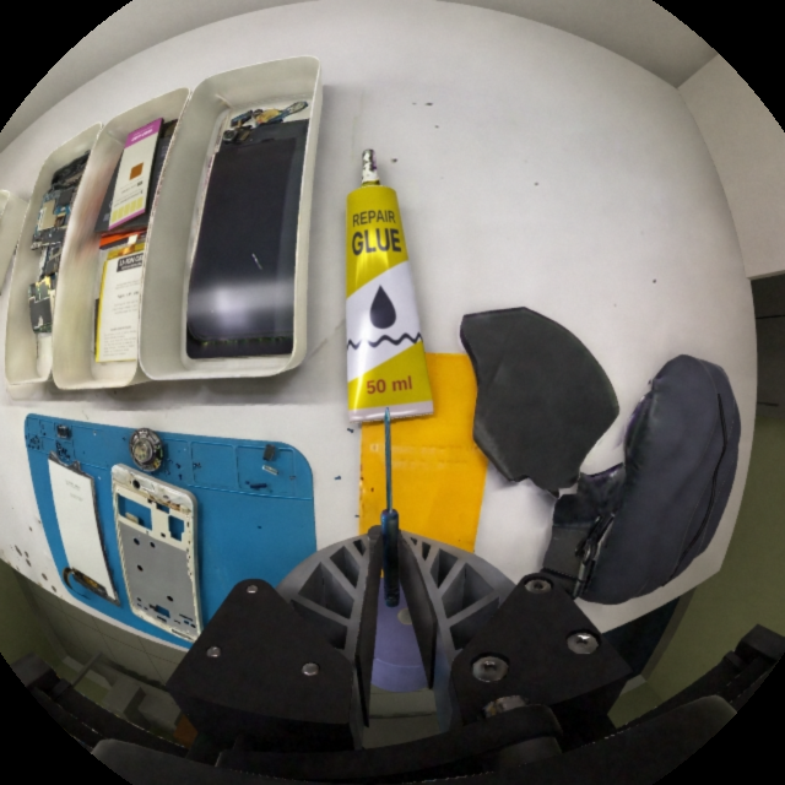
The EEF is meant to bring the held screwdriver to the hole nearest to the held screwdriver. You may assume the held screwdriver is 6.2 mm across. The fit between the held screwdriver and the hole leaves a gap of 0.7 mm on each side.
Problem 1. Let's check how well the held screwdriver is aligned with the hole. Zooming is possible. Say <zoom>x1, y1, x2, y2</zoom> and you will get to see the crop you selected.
<zoom>320, 540, 450, 670</zoom>
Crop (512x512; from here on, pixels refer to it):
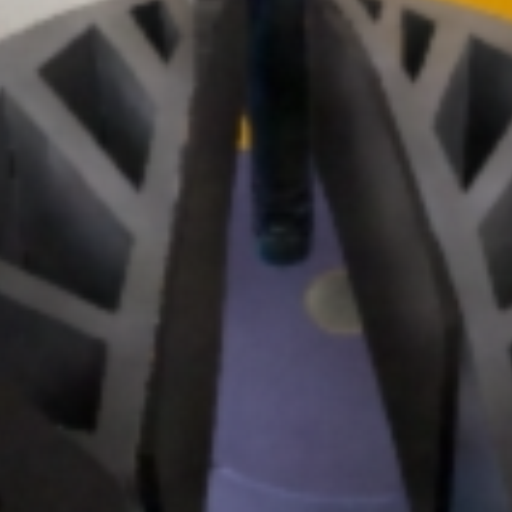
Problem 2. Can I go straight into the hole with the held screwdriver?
No. Swing the held screwdriver's back end 5° right and 10° toward the camera, pivoting on its leading end. Move the held screwdriver 7 mm right and 1 mm toward the camera. Then push it straight in.
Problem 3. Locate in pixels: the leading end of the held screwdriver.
(283, 249)
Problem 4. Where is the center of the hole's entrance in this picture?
(345, 301)
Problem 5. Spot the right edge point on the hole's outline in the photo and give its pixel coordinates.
(380, 304)
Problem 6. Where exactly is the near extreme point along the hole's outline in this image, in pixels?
(341, 329)
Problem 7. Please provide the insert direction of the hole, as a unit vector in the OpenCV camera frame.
[-0.05, 0.94, 0.35]
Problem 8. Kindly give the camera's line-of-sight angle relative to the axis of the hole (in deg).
31°
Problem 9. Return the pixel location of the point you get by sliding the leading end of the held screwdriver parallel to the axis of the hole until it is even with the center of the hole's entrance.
(279, 288)
